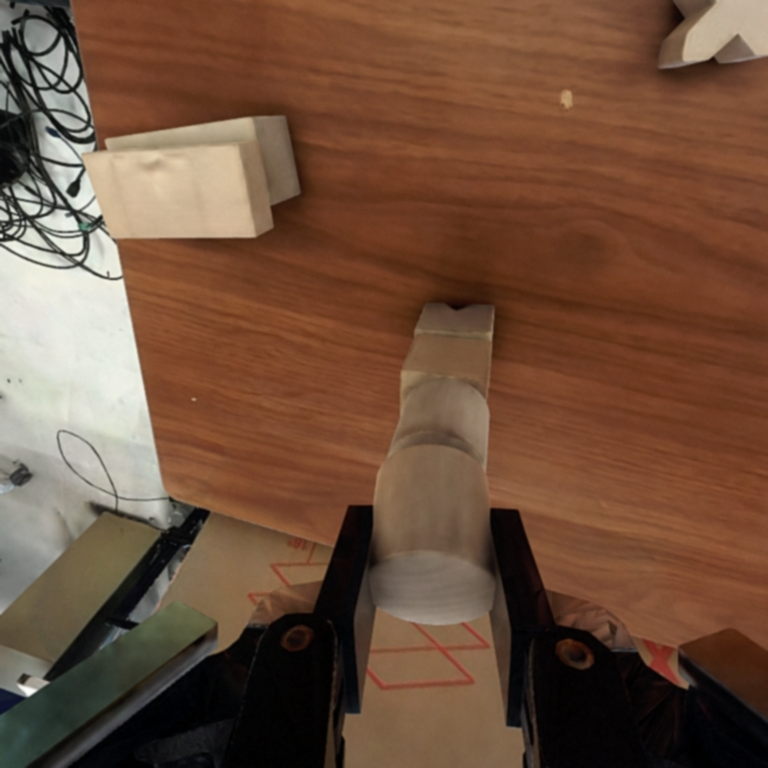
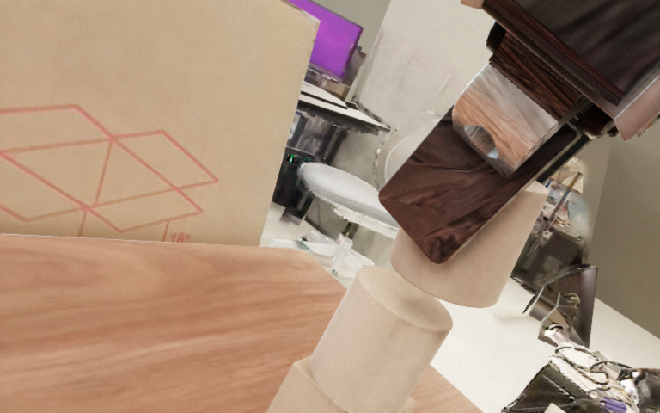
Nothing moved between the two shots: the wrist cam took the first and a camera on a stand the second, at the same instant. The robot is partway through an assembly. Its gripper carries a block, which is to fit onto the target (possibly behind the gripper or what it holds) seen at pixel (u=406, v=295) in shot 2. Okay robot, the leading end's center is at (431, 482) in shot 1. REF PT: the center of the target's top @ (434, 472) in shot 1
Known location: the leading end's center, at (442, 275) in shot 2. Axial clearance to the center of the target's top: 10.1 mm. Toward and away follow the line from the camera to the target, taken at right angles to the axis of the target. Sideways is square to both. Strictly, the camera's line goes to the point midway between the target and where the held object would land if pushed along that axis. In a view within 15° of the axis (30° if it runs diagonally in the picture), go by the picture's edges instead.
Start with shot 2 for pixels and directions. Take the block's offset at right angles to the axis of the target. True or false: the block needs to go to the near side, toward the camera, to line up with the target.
False
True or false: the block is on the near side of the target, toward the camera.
True
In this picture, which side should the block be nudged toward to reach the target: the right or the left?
It should be nudged toward the left.
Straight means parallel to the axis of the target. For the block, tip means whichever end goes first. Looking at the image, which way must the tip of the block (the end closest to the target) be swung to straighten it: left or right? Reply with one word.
left
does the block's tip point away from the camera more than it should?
yes
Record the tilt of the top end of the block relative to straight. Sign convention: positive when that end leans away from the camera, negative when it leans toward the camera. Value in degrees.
-6.8°
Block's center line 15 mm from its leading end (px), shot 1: (431, 532)
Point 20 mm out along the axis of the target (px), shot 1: (422, 526)
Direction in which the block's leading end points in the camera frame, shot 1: [0.09, -0.60, 0.80]
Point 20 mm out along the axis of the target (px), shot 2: (444, 230)
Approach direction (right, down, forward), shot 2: [-0.45, 0.86, 0.25]
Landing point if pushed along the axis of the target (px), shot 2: (422, 308)
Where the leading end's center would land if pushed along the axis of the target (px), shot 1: (436, 457)
